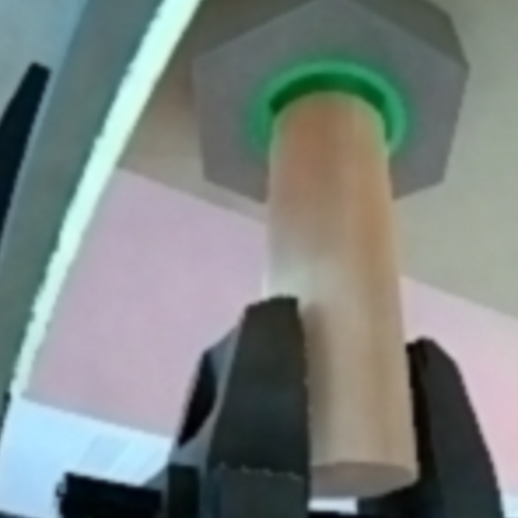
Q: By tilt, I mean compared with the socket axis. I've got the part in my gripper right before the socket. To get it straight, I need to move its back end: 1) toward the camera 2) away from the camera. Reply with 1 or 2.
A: 1
